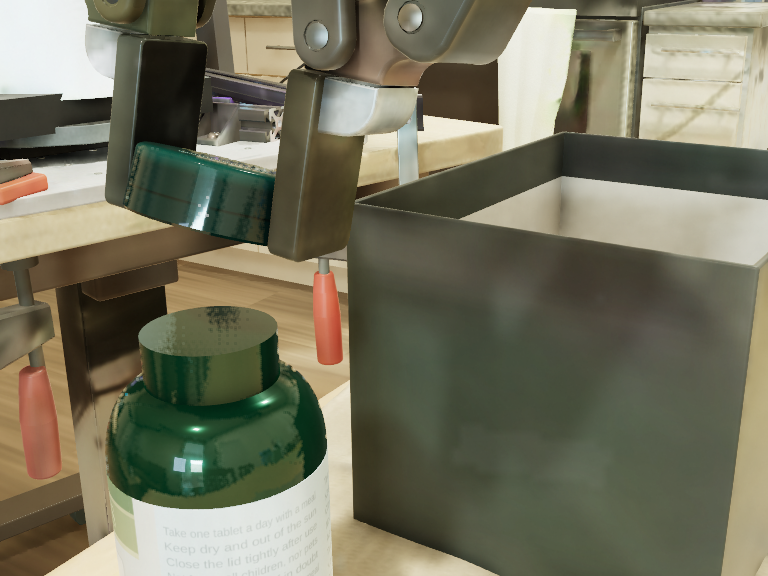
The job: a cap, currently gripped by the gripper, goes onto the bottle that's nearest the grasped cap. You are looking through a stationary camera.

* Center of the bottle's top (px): (208, 329)
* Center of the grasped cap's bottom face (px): (215, 226)
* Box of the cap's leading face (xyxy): [122, 203, 304, 249]
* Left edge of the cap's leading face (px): (122, 205)
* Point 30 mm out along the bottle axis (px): (198, 197)
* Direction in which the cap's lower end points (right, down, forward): [-0.24, 0.96, 0.12]

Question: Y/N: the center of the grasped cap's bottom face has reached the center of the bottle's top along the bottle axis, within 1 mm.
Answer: No
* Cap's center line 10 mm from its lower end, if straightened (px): (212, 180)
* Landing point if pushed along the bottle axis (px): (222, 325)

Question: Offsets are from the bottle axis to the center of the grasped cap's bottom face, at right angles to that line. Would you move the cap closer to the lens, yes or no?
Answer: Yes

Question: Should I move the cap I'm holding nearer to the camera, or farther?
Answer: I should move it nearer.

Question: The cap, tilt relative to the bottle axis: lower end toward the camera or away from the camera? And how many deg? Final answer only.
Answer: Toward, 9 degrees

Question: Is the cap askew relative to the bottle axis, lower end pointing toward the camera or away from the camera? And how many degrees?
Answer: Toward, 9 degrees

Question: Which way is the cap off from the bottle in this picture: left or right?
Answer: right

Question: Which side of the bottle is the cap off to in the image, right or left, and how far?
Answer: Right, 3 mm

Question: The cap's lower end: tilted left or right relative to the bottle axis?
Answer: Left
